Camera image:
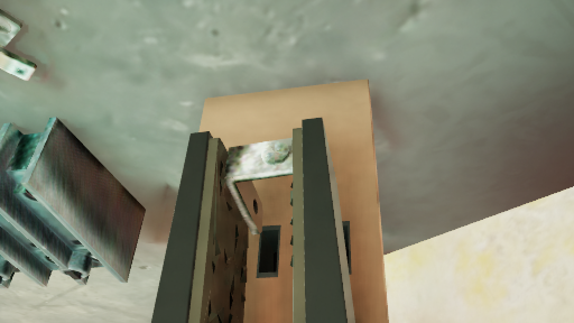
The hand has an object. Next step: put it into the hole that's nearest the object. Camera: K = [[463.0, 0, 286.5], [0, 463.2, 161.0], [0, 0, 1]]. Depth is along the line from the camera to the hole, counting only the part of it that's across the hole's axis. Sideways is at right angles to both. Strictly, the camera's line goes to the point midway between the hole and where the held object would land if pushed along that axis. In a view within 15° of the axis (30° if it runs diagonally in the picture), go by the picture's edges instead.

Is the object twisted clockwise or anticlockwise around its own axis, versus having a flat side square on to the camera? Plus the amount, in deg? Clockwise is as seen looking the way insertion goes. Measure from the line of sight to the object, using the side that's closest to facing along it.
Clockwise, 24 deg
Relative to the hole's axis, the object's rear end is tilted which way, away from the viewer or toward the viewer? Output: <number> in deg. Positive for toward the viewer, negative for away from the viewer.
-7
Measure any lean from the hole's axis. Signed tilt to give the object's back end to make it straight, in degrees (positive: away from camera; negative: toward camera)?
-7°
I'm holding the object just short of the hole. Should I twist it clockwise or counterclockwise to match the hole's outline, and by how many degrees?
Clockwise, 3 degrees.
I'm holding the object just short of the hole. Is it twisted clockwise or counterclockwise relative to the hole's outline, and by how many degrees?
Counterclockwise, 3 degrees.
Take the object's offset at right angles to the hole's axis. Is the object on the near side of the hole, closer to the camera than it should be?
No
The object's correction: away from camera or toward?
Toward the camera.
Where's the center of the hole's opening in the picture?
[268, 250]
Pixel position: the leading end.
[258, 222]
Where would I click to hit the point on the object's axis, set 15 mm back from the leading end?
[240, 183]
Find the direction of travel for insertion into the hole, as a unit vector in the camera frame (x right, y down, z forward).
[0.21, 0.57, 0.80]
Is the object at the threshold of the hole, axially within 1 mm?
No
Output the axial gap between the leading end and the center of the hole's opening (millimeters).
9.9 mm
